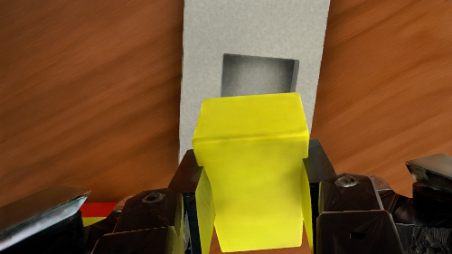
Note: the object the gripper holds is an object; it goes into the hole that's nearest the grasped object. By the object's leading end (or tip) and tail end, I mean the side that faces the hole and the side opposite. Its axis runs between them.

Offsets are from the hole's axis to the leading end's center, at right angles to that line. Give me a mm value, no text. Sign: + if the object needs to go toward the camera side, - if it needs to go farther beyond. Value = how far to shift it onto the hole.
-5.5

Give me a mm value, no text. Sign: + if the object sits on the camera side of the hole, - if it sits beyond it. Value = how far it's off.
5.5

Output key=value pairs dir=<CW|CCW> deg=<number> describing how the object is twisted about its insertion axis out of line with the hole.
dir=CCW deg=9

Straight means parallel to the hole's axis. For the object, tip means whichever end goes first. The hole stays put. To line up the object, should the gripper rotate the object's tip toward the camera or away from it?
Rotate the tip 4° away from the camera.

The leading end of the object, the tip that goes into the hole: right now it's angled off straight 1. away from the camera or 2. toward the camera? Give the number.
2

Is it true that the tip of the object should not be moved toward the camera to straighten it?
Yes
